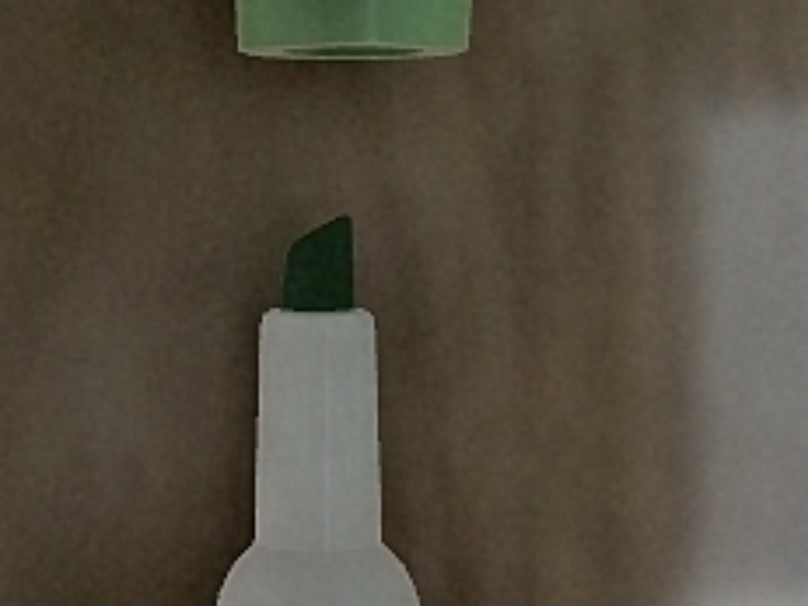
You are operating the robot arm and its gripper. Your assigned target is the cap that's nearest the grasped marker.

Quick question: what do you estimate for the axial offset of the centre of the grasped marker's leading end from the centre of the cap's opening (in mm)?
10.7 mm
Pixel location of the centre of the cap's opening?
(352,51)
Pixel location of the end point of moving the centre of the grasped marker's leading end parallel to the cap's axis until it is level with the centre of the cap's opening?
(330,52)
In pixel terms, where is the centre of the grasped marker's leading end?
(329,214)
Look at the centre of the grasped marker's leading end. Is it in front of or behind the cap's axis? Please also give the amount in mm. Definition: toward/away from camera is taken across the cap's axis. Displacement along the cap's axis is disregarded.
Hard to tell from this view: somewhere between 10.0 mm in front and 5.0 mm behind. A closer look or another angle would help.
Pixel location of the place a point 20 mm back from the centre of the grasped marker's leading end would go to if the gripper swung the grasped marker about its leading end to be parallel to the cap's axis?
(328,501)
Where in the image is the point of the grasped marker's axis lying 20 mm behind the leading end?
(329,501)
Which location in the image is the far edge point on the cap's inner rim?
(352,56)
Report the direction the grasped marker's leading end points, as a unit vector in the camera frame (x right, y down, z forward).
[-0.01, -0.97, -0.25]
